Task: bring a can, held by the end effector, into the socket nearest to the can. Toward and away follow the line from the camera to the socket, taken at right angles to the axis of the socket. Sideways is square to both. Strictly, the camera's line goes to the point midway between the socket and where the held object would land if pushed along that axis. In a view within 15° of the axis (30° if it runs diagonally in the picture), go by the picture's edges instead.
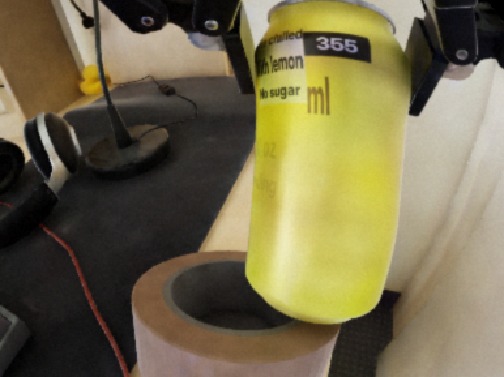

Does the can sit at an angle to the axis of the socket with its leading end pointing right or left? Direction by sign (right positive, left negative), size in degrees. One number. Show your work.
Leading end at (309, 294)
50 mm back along its center line: (328, 188)
If it were straight, that would be at (326, 188)
The difference has a component of 2.3 px right
At about 2.29 px/mm, that's 2.3 / 2.29 = 1.0 mm
Its tail end leans asin(1.0 / 50) = 1° that way, so its leading end points left
=> -1

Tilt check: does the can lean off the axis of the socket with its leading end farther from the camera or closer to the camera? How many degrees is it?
1 degree closer
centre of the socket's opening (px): (239, 288)
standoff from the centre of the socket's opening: 2.2 mm
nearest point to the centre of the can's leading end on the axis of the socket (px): (239, 284)
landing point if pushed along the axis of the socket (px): (308, 298)
